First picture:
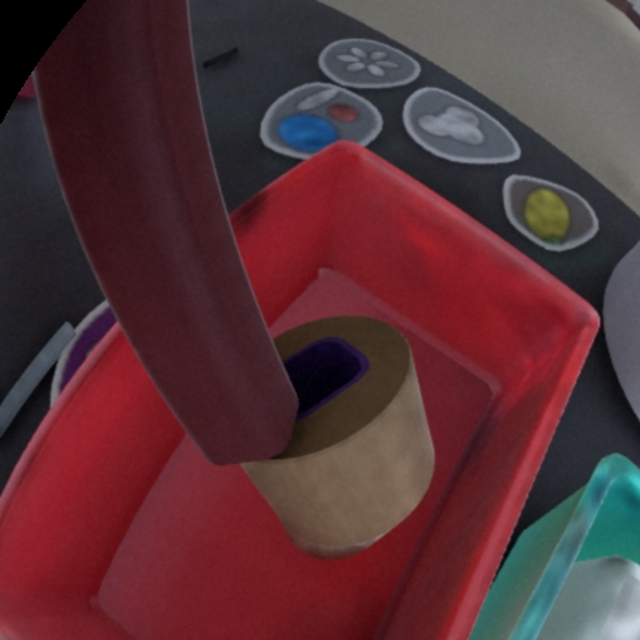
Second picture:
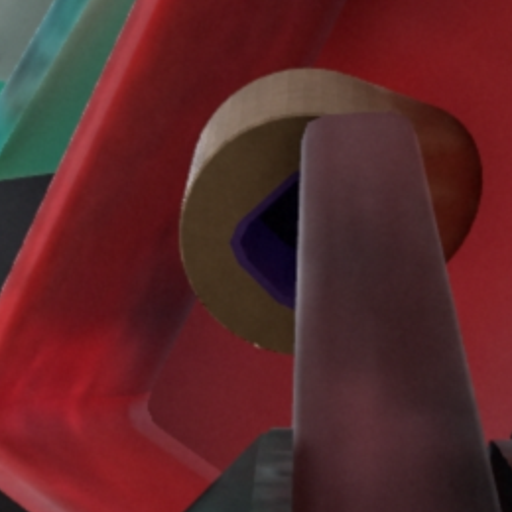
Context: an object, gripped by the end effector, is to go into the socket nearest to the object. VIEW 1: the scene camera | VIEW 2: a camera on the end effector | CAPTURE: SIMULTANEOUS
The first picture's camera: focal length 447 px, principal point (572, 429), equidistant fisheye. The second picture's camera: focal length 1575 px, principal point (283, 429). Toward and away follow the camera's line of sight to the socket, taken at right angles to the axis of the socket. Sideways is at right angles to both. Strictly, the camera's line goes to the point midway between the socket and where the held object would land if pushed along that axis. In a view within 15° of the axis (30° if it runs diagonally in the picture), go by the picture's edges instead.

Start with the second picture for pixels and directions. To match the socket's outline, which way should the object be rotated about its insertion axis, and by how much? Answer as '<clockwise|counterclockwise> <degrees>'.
counterclockwise 40
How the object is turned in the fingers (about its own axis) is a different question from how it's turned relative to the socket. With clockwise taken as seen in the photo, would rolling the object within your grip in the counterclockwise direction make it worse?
Yes
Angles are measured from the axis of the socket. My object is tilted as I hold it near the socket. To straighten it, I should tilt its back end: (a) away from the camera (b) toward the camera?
a
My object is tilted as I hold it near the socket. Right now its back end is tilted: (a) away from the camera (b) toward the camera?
b
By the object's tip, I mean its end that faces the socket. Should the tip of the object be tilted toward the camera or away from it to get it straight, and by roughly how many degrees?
Toward the camera, 2°
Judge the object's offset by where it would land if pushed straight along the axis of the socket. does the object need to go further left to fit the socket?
yes
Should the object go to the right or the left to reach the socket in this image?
The left
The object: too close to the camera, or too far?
Too close
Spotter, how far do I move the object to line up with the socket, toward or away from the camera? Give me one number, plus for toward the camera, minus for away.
-11.7 mm
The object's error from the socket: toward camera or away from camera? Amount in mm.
Toward camera, 11.7 mm.
